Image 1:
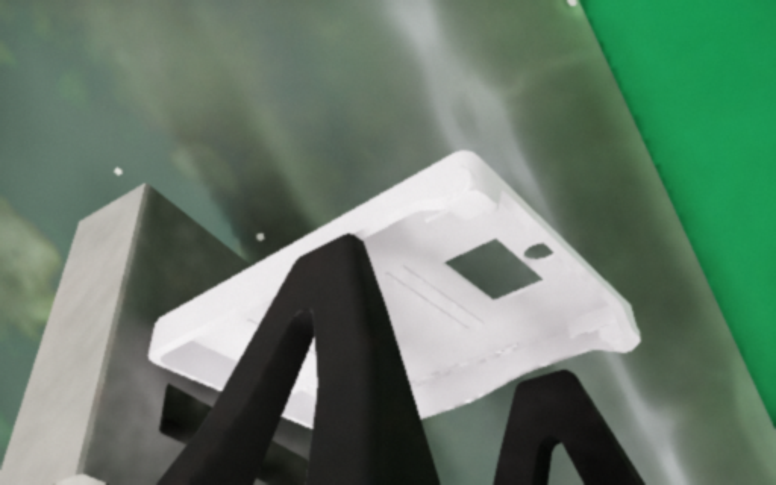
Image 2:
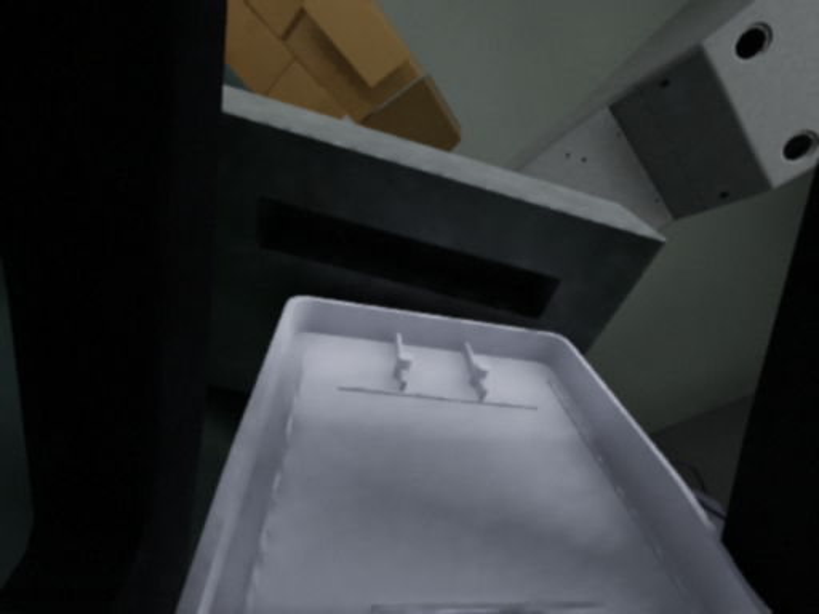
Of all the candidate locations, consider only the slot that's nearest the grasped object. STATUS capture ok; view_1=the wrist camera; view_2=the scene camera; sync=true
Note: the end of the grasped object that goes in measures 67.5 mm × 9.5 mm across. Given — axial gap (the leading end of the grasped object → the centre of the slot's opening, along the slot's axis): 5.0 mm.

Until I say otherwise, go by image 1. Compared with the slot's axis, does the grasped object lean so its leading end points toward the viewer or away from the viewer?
away

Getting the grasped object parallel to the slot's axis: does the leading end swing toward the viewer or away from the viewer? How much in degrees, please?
9° toward

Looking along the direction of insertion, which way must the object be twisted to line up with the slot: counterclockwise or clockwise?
clockwise
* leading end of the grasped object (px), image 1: (258, 389)
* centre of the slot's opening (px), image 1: (265, 459)
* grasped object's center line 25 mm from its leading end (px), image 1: (331, 359)
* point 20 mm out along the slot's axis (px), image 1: (330, 435)
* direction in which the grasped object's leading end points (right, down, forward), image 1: [-0.77, 0.40, 0.50]
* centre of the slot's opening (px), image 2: (409, 262)
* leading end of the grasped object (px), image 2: (433, 331)
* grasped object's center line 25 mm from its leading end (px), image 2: (454, 407)
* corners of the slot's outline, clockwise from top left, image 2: (257, 195), (562, 279), (539, 319), (255, 245)
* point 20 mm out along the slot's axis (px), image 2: (403, 310)
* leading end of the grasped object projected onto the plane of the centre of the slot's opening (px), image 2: (433, 319)
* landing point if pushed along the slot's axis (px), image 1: (243, 396)

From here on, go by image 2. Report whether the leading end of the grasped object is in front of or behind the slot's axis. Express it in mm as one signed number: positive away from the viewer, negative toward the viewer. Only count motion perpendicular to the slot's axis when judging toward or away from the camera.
15.5

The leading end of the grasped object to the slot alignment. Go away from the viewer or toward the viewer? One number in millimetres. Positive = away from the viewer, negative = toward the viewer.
-15.5

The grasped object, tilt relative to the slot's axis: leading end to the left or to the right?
left
